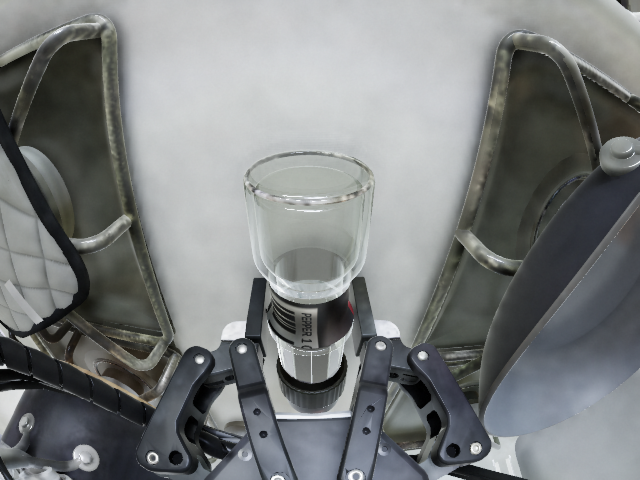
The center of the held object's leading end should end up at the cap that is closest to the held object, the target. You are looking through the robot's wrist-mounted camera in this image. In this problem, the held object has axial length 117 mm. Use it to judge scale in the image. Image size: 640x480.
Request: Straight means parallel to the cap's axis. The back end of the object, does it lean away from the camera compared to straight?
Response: No
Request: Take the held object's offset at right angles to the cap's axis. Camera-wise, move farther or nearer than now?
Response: Nearer
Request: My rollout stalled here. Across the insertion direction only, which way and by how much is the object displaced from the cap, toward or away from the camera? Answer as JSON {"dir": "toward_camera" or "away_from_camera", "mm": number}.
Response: {"dir": "away_from_camera", "mm": 2}
